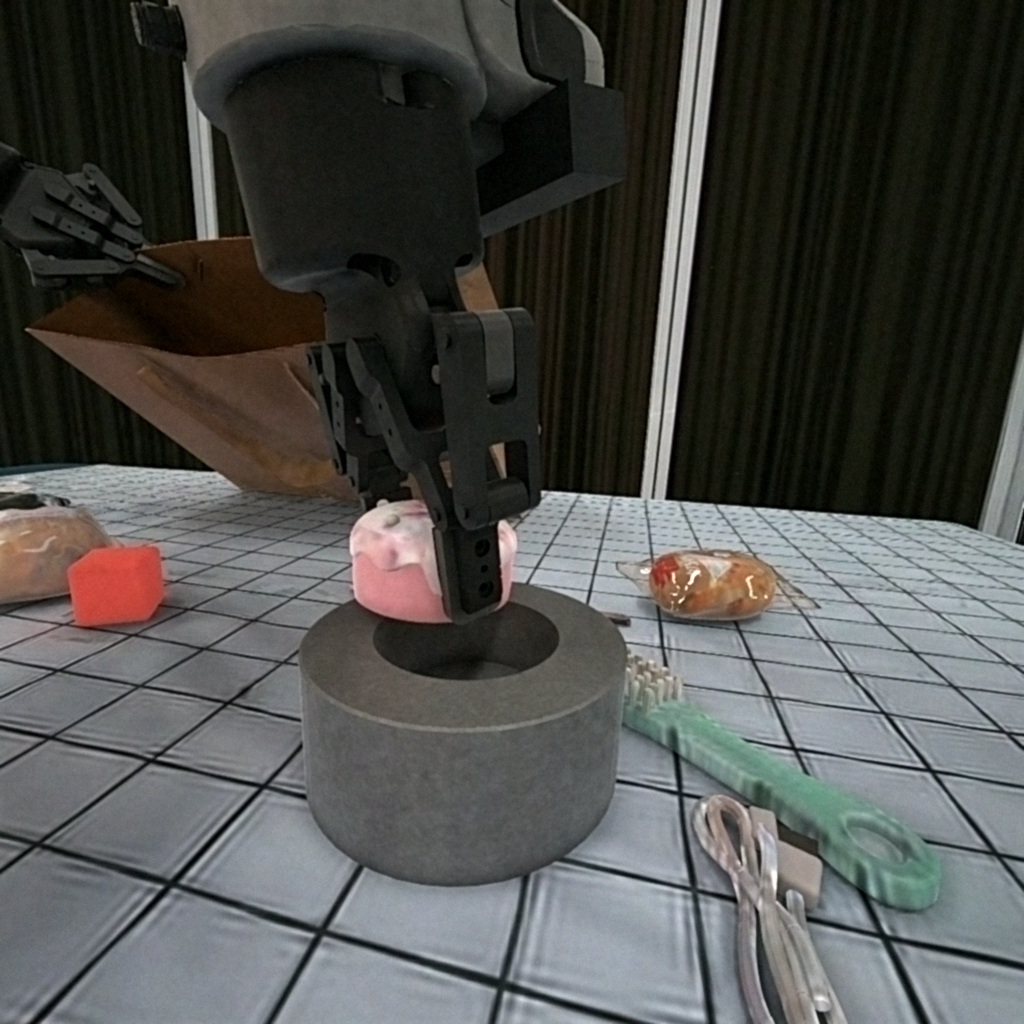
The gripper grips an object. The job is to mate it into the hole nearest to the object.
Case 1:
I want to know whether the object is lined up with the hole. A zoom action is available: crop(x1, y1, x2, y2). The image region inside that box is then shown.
crop(190, 360, 610, 780)
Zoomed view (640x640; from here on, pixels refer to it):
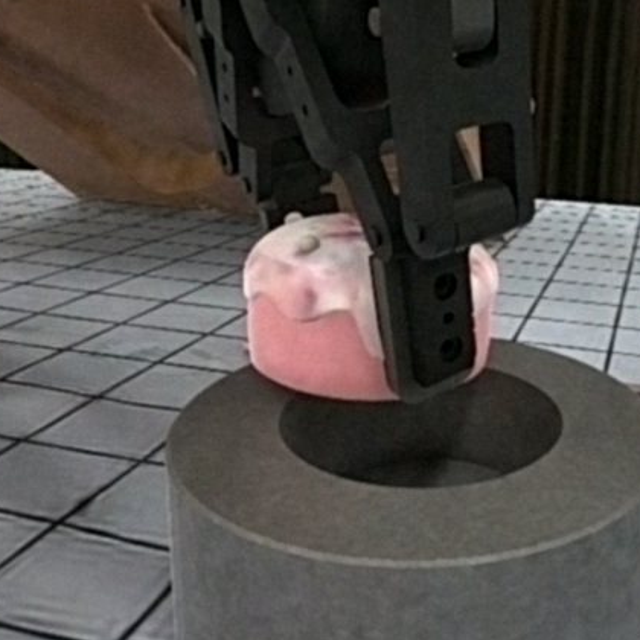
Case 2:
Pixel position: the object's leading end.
(370, 358)
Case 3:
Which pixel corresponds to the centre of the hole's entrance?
(423, 413)
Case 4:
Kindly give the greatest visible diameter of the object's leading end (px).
229
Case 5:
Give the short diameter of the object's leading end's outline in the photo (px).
79
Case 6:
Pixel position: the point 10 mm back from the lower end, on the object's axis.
(372, 324)
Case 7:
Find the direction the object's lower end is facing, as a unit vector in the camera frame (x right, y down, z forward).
[-0.07, 0.98, 0.18]
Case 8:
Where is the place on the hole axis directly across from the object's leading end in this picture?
(423, 401)
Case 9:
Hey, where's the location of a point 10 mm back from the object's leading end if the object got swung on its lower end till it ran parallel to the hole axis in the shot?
(370, 324)
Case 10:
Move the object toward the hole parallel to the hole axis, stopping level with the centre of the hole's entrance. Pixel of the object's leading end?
(370, 369)
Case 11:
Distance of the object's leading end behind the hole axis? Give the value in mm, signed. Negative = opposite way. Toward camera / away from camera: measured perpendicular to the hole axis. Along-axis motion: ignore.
+28
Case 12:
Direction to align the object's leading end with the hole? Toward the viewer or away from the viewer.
Toward
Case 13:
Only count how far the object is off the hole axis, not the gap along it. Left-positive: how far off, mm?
14 mm
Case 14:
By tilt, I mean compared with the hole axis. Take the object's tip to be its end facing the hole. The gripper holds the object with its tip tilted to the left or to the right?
The tip is tilted to the left.
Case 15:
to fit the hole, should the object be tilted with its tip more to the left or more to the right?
right
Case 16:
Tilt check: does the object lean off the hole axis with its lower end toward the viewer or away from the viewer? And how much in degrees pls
2 degrees toward
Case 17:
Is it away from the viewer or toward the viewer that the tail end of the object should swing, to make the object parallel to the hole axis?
Toward
